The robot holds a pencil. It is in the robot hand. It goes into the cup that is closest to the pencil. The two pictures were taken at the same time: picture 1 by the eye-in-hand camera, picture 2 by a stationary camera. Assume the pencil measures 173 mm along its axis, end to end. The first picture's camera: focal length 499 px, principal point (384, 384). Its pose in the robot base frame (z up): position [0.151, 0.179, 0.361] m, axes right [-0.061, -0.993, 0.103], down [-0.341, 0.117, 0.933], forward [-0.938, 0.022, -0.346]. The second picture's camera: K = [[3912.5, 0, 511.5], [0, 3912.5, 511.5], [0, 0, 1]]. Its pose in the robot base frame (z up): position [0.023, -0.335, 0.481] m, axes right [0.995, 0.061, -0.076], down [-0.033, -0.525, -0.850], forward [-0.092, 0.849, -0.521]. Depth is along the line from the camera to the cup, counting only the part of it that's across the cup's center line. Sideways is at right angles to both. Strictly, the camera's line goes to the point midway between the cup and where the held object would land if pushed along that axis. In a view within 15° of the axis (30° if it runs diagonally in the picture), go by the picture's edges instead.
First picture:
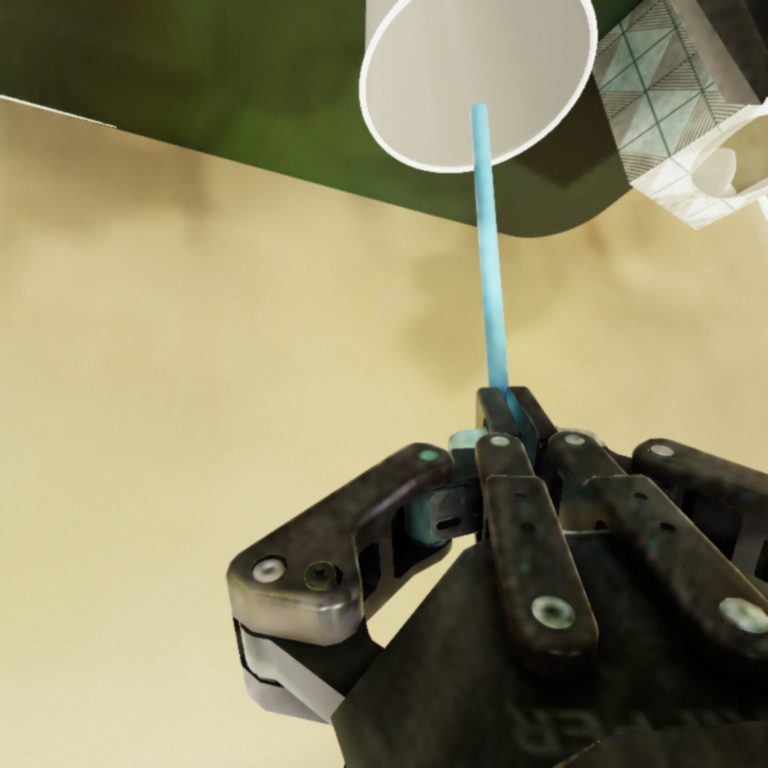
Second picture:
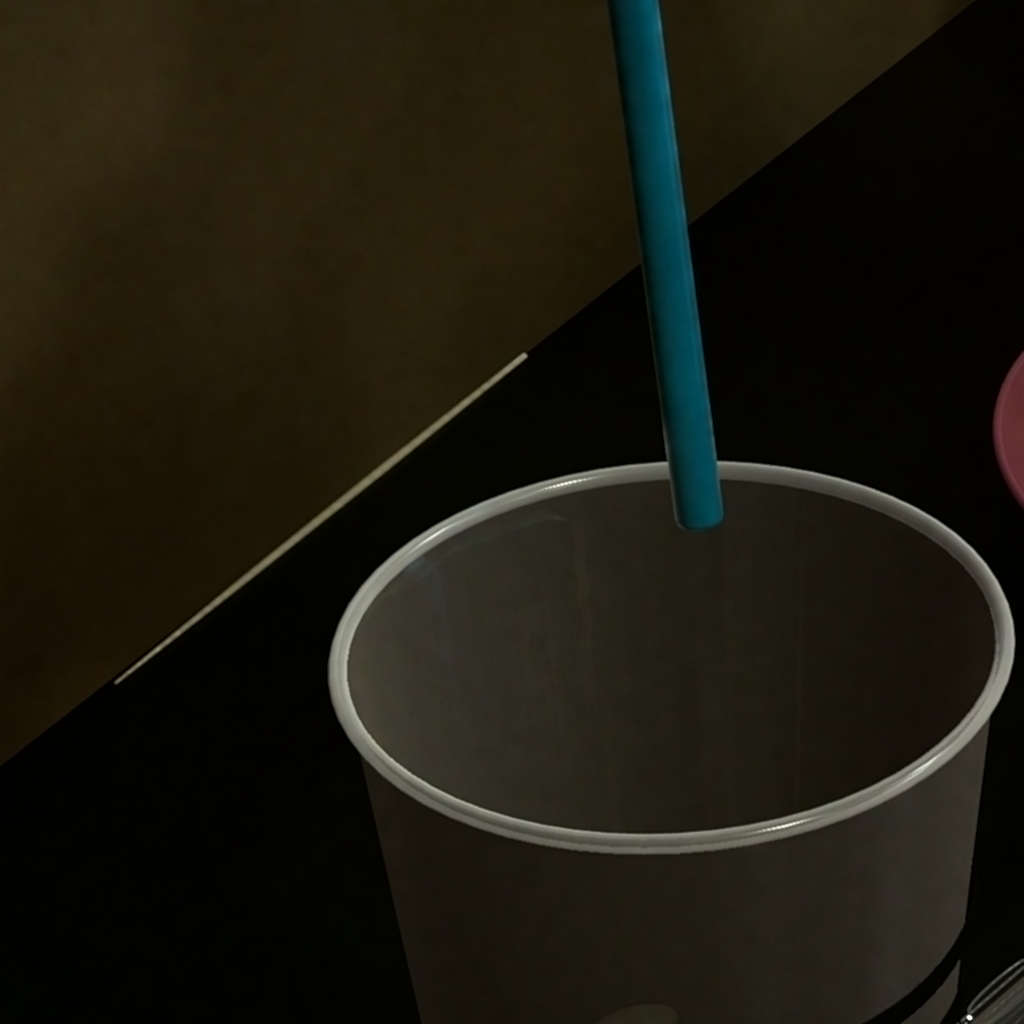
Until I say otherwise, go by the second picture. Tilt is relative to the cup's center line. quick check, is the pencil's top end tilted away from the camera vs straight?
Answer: yes

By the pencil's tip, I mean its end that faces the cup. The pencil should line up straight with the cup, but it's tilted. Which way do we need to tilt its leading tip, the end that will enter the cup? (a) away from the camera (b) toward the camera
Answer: a

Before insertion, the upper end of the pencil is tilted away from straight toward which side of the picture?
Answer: Left

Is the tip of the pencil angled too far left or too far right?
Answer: Too far right

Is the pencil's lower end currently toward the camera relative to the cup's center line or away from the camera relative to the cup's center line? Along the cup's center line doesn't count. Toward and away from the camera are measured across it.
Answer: Away

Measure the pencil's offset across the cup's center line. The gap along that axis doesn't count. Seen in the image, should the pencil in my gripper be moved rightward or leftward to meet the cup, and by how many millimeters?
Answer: Leftward, 5 mm

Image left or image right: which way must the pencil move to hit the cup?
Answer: Image left
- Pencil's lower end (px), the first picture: (478, 108)
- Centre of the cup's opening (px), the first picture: (475, 87)
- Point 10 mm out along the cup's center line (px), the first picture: (479, 105)
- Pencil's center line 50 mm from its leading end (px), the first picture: (486, 216)
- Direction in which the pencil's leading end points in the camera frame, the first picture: [-0.01, -0.96, 0.28]
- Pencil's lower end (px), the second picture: (700, 523)
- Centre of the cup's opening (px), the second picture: (669, 636)
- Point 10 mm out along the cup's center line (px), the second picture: (665, 577)
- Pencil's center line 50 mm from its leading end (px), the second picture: (657, 193)
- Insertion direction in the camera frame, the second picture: [0.08, 0.85, 0.52]
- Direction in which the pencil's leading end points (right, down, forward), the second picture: [0.14, 0.89, 0.43]
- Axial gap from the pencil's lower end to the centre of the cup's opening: 0.017 m
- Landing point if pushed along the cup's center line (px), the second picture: (706, 626)
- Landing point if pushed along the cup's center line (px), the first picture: (471, 77)
